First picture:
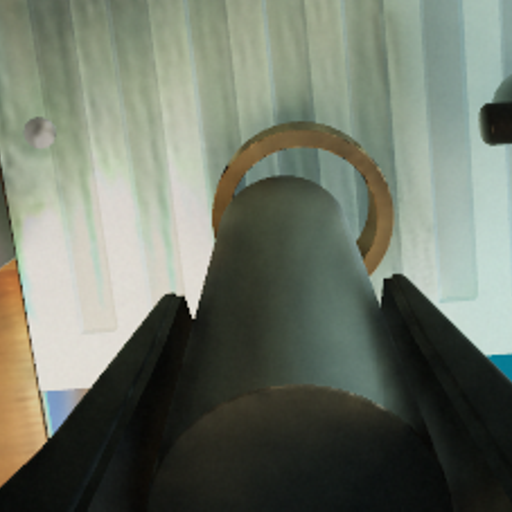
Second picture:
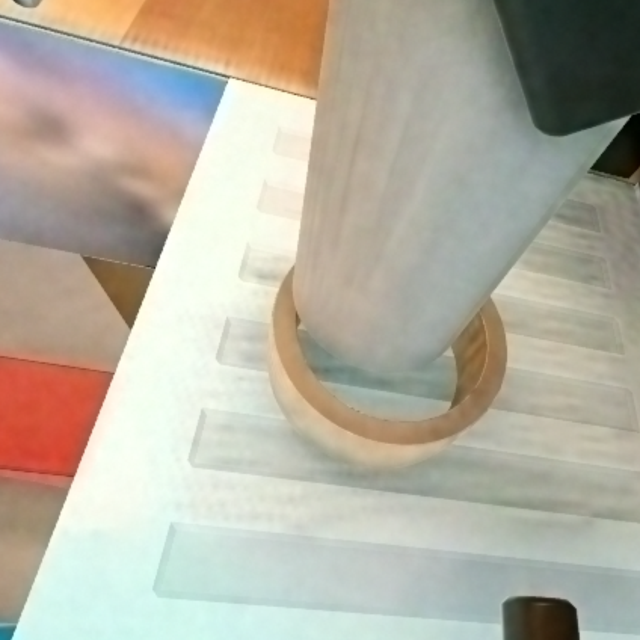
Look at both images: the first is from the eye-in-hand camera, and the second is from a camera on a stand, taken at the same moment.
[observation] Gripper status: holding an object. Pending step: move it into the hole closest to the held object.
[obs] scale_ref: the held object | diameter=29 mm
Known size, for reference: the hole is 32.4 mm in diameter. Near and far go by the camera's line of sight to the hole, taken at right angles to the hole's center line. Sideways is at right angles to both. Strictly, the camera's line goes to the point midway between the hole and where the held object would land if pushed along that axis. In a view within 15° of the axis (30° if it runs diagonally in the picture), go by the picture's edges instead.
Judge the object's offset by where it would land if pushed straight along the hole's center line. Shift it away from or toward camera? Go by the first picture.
Toward
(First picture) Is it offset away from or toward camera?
Away
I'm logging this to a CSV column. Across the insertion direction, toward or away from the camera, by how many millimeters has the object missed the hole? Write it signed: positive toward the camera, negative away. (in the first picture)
-3.6
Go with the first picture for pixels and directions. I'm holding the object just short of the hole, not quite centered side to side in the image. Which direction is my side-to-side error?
Leftward.
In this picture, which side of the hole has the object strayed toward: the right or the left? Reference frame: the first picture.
It has strayed toward the left.
